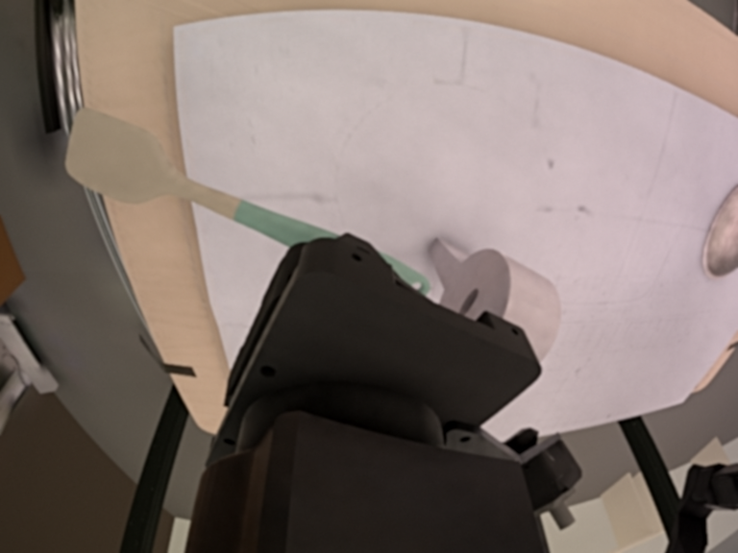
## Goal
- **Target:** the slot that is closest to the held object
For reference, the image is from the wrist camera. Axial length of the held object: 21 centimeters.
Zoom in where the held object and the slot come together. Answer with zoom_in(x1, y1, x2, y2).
zoom_in(400, 260, 510, 370)
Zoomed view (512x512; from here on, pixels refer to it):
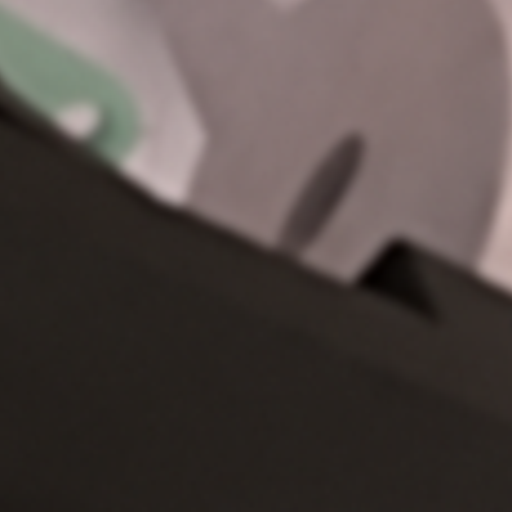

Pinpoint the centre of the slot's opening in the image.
(319, 199)

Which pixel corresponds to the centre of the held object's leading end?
(134, 147)

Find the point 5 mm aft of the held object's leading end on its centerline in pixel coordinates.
(98, 132)

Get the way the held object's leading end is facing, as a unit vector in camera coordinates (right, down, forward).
[0.88, 0.37, 0.29]

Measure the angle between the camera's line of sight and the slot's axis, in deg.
56.9

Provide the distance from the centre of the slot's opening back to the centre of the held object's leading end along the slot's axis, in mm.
29

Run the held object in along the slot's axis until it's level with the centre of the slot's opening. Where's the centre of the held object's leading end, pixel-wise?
(328, 229)

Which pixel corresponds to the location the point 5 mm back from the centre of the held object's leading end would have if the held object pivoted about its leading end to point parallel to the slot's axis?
(98, 132)

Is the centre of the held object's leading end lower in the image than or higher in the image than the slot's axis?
lower

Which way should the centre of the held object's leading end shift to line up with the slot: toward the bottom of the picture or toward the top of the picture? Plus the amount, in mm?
3 mm up

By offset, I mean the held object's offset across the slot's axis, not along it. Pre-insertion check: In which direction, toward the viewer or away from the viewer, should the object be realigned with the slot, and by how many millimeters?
Away from the viewer, 5 mm

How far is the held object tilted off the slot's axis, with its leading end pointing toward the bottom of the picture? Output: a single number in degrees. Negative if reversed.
0.8

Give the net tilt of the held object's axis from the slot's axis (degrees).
0.8

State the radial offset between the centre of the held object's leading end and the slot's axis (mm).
5
